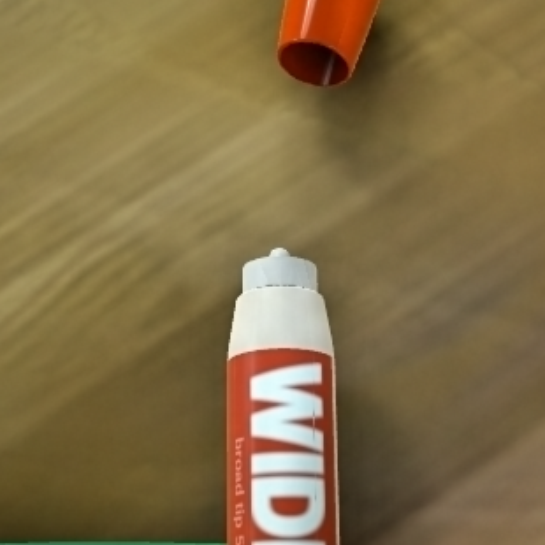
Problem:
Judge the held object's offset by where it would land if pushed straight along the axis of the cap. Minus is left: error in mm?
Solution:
2.7 mm
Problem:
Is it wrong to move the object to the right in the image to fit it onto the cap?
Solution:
Yes
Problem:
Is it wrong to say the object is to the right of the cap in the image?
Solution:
No
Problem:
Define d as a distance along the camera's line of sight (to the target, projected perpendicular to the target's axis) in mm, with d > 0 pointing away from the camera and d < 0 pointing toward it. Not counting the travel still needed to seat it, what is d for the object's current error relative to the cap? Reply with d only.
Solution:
-3.5
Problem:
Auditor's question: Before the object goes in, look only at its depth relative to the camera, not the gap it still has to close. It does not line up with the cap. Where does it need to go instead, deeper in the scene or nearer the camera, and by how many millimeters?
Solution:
Deeper in the scene, 3.5 mm
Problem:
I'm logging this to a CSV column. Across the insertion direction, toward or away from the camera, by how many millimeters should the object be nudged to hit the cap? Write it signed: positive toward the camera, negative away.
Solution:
-3.5
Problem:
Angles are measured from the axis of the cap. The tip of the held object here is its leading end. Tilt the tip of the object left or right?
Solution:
Right
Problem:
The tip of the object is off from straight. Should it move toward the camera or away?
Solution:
away
